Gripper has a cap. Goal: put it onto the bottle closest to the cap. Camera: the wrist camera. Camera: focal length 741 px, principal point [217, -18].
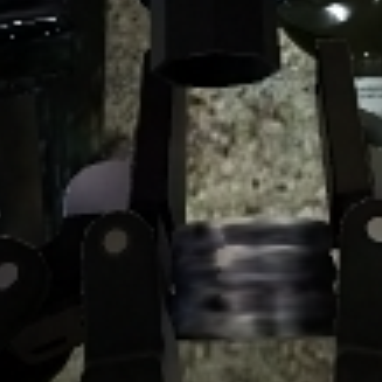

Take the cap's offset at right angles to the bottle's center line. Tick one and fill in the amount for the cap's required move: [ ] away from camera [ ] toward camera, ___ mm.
Toward camera, 10 mm
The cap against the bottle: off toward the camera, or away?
away
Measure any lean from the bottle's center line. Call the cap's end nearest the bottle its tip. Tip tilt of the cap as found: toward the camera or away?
As found, the tip is tilted 3° away from the camera.
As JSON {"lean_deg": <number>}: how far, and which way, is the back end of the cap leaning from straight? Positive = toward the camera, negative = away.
{"lean_deg": 3}
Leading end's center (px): [251, 229]
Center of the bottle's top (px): [215, 70]
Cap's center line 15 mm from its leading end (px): [254, 319]
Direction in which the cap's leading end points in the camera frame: [-0.02, -0.89, 0.45]
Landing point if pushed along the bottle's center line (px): [244, 85]
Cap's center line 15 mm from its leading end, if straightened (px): [255, 319]
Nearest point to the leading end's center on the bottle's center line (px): [220, 224]
